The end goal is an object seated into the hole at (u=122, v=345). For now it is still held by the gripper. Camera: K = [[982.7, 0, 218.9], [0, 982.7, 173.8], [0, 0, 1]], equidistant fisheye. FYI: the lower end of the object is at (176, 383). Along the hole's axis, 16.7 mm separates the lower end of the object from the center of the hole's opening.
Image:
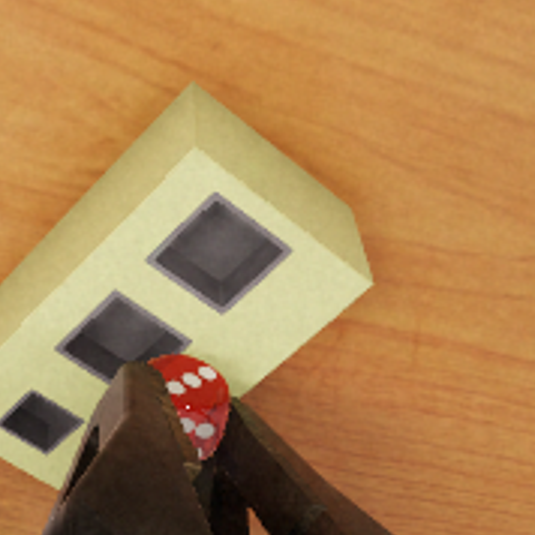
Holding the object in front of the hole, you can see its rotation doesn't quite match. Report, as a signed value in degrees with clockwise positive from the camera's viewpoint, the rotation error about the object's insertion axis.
-20.7 degrees
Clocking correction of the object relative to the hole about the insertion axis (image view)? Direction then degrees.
CW 20.7 deg
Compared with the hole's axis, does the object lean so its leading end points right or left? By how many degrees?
1.4° left
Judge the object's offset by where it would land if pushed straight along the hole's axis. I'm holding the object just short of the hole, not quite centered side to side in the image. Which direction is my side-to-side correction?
Leftward.
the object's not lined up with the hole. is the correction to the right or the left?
to the left
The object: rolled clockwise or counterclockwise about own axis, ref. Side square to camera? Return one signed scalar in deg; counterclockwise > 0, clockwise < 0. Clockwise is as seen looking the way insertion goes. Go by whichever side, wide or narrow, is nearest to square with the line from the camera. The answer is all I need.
-22.3
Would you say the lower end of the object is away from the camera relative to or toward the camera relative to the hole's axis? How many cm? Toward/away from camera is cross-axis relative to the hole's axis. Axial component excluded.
0.42 cm toward
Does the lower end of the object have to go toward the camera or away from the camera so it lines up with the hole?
away
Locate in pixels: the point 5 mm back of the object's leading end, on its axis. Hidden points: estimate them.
(177, 399)
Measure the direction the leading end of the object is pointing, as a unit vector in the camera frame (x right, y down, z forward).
[-0.07, -0.47, 0.88]
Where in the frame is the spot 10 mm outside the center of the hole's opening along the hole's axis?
(121, 376)
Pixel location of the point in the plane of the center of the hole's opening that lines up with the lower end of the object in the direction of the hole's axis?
(175, 332)
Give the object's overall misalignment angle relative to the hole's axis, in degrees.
2.2
